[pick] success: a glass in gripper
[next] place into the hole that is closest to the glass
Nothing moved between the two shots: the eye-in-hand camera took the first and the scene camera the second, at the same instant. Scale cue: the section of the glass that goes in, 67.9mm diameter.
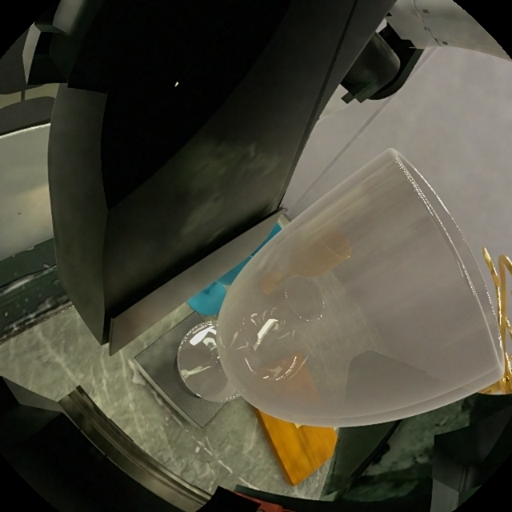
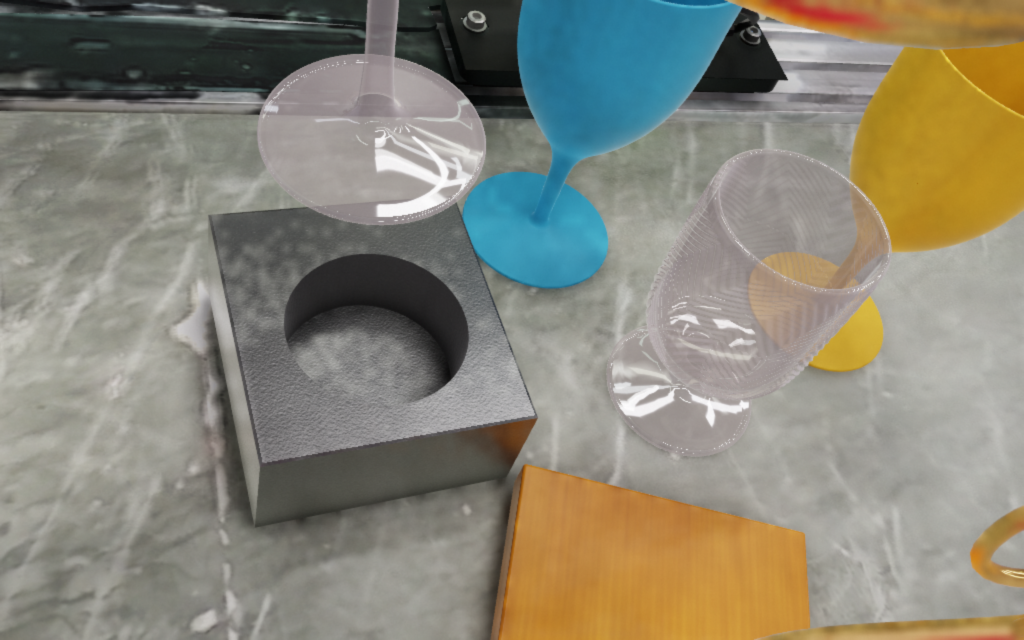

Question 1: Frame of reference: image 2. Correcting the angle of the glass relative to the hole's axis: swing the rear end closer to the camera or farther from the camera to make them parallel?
Farther
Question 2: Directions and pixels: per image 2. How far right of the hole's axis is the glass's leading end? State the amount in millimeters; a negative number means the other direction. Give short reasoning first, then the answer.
Leading end at (373, 138), hole at (378, 325)
Gap along the axis ≈ 91.6 mm
Pushed straight in, it lands at (341, 314)
Its miss has a component of 38.2 px left
Scale that way ≈ 2.69 px/mm
Offset = 38.2 / 2.69 = 14.2 mm
Final answer: -14.2
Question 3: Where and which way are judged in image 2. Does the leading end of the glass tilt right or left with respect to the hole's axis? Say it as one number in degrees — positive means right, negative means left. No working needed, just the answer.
4
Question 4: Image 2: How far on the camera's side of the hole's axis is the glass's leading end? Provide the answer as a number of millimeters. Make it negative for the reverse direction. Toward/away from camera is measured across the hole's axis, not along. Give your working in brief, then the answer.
Image 2: leading end at (373, 138), hole at (378, 325)
Image 1: leading end at (218, 360), hole at (202, 370)
Let g be the gap along the axis, d the offset away from image 2's camera, and s the offset to the right in image 2
s ≈ -14.2 mm
In image 2 it looks 54.7 mm out along the axis: 0.59 g + 0.81 d + 0.03 s = 54.7
In image 1 it looks -2.2 mm across the axis (down is positive): -1.0 d + 0.02 s = -2.2
Solving: g = 90.8 mm, d = 1.9 mm
Final answer: -1.9
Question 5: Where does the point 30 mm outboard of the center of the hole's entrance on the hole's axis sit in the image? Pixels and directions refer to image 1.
(210, 367)
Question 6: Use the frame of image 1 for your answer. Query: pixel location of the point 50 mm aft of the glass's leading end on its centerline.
(244, 353)
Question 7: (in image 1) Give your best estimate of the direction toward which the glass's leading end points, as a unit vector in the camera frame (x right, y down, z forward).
[-0.46, 0.49, 0.74]
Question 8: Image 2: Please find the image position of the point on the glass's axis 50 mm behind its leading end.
(383, 3)
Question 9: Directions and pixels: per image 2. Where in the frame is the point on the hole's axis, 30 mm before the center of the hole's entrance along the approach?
(389, 277)
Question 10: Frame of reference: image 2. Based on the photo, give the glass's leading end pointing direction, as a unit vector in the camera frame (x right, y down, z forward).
[-0.17, 0.54, 0.82]
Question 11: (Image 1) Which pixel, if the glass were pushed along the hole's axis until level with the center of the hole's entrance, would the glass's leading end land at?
(190, 372)
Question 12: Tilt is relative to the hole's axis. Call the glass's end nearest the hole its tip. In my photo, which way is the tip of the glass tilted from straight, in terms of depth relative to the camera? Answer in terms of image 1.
Away from the camera
